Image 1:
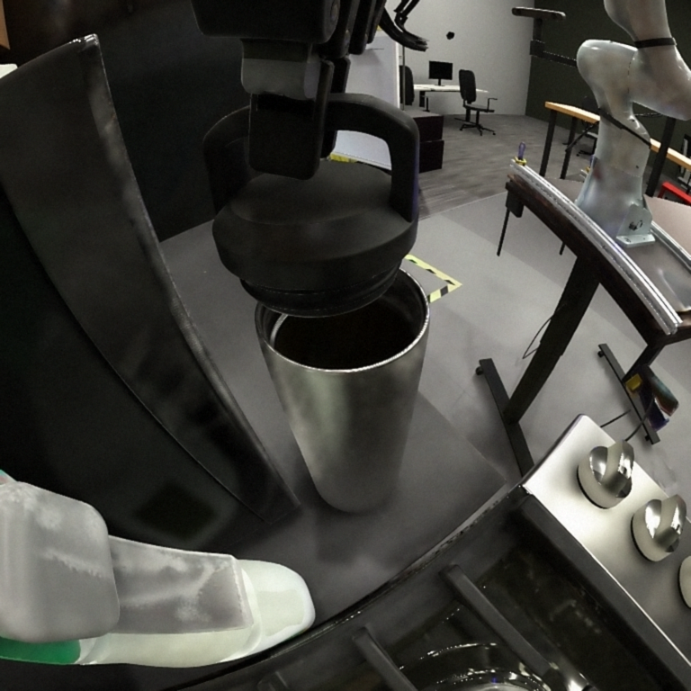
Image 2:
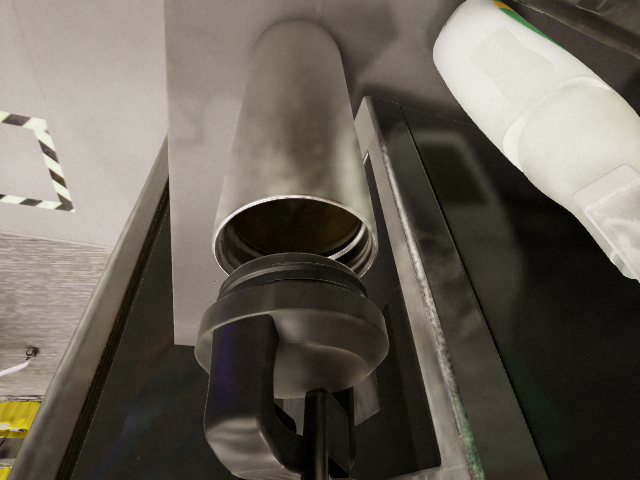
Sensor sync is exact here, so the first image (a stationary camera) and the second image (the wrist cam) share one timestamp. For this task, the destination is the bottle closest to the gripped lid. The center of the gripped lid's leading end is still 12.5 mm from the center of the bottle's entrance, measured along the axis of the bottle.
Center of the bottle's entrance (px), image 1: (341, 302)
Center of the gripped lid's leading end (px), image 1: (320, 267)
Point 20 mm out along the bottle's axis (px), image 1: (338, 263)
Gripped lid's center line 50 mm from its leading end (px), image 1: (308, 150)
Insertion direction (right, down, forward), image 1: [0.05, 0.67, 0.74]
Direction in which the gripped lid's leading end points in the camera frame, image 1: [0.04, 0.65, 0.76]
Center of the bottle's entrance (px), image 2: (296, 256)
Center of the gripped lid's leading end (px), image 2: (294, 293)
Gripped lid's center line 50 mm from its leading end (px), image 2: (293, 415)
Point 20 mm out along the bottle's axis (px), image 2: (296, 294)
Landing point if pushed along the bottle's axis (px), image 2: (294, 271)
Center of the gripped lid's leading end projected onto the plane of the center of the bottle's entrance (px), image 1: (323, 291)
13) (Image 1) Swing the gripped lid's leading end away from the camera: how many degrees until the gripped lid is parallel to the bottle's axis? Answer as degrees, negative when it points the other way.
-1
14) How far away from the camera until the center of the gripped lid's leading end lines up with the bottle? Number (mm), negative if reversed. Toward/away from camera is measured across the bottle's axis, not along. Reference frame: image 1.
-9.0
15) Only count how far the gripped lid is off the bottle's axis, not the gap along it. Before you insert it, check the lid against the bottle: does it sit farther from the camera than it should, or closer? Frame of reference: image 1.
Farther
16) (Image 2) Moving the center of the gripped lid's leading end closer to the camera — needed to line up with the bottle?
Yes
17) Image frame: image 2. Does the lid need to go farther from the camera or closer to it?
Closer to the camera, by 11.6 mm.
